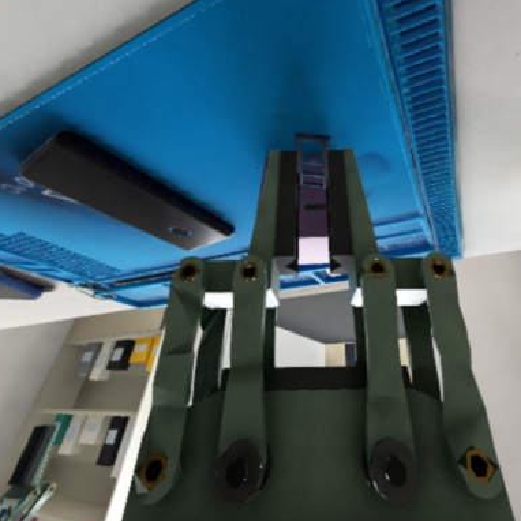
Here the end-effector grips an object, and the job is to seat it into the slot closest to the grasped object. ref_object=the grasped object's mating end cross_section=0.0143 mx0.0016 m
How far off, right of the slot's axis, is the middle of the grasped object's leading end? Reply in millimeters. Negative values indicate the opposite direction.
0.0
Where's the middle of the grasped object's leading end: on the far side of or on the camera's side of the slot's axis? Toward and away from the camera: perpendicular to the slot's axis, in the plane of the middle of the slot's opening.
camera's side
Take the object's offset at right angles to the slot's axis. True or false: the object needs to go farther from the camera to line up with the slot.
True
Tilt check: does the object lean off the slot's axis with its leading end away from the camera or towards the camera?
away
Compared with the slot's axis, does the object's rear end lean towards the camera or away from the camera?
towards
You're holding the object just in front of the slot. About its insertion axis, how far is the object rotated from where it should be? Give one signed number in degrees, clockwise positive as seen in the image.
+9°
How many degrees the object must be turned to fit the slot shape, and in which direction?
9° counterclockwise
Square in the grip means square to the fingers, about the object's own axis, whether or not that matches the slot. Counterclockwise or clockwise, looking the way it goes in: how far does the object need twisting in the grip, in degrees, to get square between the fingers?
counterclockwise, 10 degrees
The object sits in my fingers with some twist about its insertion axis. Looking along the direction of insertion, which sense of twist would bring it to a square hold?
Counterclockwise
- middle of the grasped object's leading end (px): x=313, y=185
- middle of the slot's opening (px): x=317, y=206
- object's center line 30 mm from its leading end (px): x=310, y=147
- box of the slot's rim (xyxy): [303, 203, 330, 210]
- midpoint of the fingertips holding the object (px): x=312, y=168
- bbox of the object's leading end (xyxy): [300, 182, 326, 188]
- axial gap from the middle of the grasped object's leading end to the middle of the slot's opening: 30.8 mm
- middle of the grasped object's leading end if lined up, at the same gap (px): x=311, y=175
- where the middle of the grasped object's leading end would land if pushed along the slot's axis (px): x=318, y=216
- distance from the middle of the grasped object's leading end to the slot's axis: 6.9 mm
